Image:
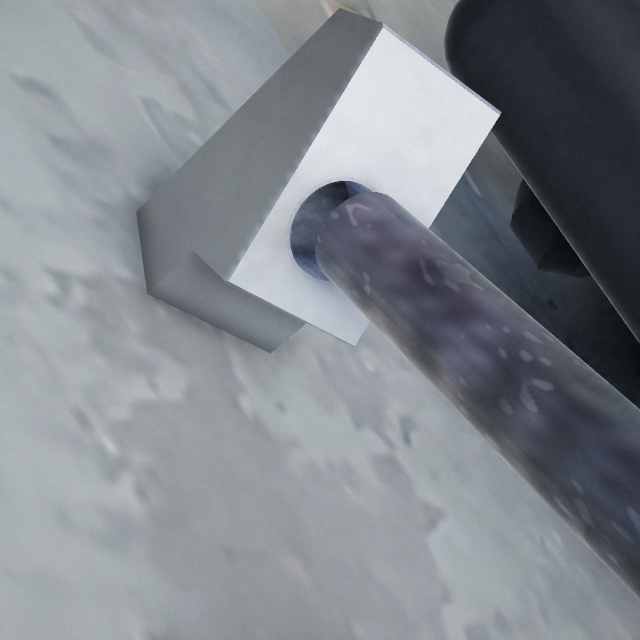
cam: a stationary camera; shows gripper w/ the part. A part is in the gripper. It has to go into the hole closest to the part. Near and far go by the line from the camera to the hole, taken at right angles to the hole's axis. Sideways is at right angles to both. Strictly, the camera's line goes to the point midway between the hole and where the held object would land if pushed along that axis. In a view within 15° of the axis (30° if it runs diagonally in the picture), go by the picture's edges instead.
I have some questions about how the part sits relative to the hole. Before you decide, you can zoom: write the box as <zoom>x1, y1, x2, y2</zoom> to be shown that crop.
<zoom>250, 150, 570, 470</zoom>
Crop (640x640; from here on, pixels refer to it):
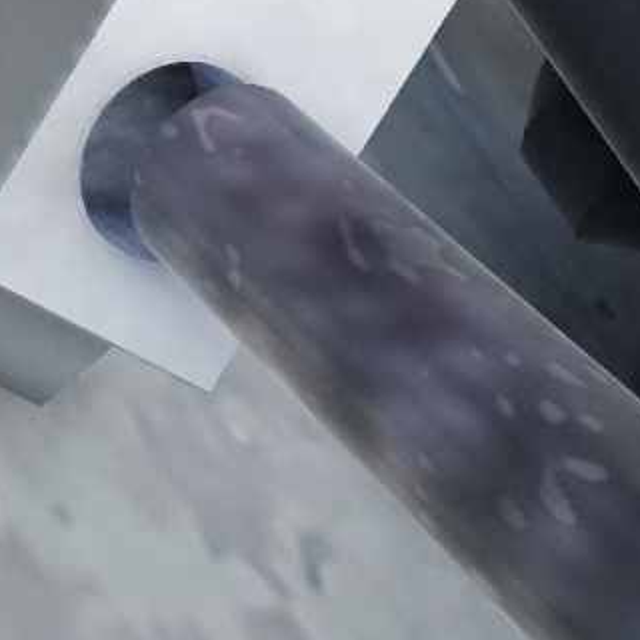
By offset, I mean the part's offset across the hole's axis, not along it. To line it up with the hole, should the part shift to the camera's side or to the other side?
the camera's side
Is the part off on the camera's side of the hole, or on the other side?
the other side
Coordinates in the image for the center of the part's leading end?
(218, 173)
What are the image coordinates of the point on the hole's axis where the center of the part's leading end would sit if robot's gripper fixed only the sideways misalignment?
(184, 169)
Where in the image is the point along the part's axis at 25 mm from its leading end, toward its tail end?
(323, 273)
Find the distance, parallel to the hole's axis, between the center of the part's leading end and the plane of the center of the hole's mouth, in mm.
2.4 mm
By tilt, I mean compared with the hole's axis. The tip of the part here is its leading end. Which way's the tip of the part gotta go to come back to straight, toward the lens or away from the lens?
Away
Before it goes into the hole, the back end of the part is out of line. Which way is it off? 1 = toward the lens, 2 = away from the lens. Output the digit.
2
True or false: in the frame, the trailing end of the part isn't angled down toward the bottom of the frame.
False
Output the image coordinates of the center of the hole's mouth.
(175, 163)
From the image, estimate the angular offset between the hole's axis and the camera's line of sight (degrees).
33.0
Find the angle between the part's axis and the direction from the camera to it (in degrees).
42.3
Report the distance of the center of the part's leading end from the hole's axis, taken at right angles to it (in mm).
4.9
